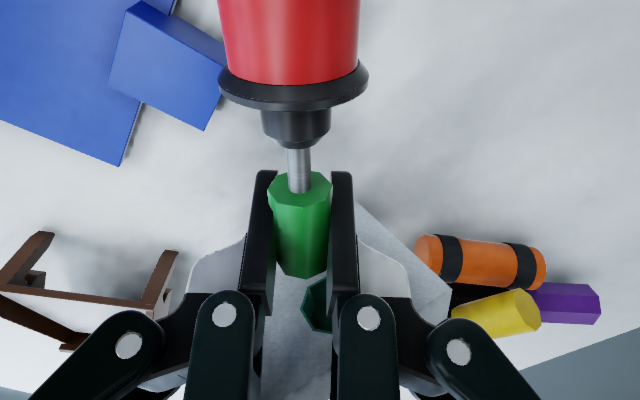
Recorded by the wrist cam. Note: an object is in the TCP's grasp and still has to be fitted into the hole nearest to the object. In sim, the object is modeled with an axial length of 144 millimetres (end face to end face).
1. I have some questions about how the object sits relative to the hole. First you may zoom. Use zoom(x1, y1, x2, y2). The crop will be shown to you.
zoom(170, 80, 490, 400)
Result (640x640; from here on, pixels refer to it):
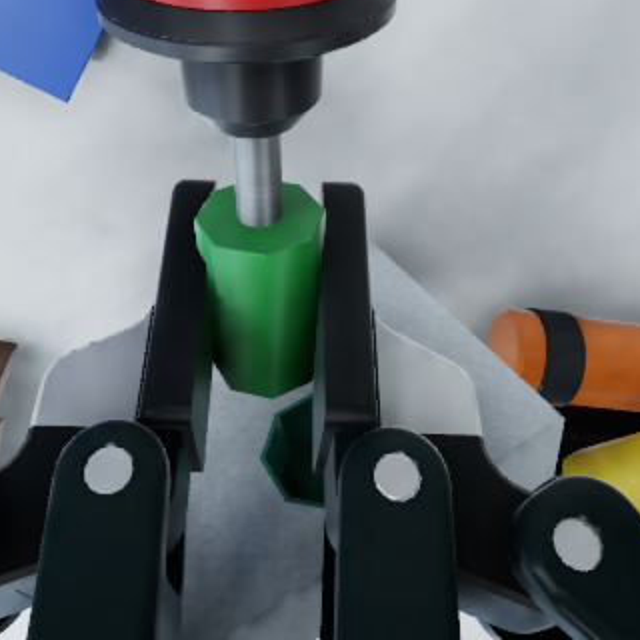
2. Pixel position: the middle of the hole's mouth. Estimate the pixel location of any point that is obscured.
(329, 445)
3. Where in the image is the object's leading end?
(267, 356)
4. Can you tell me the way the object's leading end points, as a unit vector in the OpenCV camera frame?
[0.01, 0.78, 0.63]
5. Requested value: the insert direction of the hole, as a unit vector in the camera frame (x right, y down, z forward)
[0.14, 0.75, 0.64]
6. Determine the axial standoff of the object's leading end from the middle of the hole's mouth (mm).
17.3 mm
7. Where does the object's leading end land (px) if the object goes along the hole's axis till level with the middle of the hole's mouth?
(284, 420)
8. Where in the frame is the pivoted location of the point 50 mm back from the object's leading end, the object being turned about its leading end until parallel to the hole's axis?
(190, 63)
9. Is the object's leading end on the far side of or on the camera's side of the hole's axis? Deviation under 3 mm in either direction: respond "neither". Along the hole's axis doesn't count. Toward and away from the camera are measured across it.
far side
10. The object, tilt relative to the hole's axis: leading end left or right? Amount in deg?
left, 8 deg
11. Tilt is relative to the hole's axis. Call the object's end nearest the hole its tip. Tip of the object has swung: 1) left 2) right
1
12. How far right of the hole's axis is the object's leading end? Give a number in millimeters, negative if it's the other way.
-6.4
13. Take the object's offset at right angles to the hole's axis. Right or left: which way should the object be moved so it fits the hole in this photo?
right
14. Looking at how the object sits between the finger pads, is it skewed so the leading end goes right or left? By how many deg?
right, 3 deg
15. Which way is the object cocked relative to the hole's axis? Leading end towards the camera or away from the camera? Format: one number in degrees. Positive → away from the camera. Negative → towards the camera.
0
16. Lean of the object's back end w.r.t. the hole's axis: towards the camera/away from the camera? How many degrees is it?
0 deg
